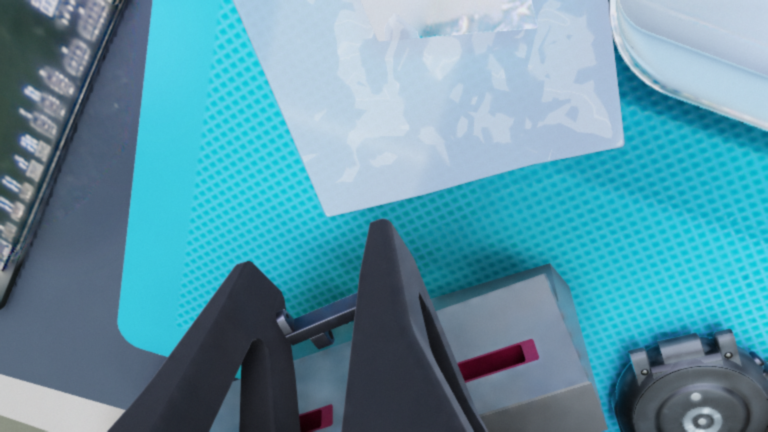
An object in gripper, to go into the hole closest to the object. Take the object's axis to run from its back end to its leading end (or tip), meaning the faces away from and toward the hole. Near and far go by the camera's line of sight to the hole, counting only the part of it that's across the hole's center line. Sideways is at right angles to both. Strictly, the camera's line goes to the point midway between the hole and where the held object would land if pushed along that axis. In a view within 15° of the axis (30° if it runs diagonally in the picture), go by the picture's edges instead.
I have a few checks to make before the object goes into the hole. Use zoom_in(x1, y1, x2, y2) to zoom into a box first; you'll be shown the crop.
zoom_in(190, 52, 570, 432)
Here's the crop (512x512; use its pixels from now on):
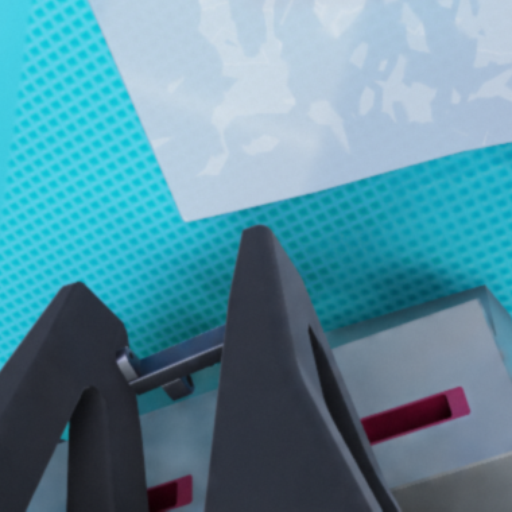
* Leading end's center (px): (230, 374)
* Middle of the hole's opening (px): (369, 430)
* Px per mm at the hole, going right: 6.0
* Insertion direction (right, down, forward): [0.40, 0.71, 0.58]
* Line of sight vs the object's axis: 47 deg
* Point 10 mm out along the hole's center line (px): (349, 395)
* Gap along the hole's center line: 22 mm
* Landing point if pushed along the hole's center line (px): (284, 450)
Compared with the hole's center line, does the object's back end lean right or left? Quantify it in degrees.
Left, 1 deg
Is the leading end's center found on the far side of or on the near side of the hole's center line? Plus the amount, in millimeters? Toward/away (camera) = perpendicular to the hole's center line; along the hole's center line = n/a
Far side, 6 mm
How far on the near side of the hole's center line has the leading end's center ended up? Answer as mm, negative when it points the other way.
-6
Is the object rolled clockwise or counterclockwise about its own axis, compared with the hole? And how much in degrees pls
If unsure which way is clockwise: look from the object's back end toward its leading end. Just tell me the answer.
Counterclockwise, 3 deg
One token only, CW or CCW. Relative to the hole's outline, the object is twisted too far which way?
CCW
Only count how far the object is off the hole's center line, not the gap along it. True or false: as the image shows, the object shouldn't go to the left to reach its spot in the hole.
True
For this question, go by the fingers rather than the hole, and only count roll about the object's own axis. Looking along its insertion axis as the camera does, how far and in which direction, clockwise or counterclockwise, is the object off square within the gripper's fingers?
It's 7° counterclockwise off square in the fingers.
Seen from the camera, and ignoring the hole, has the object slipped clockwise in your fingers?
No
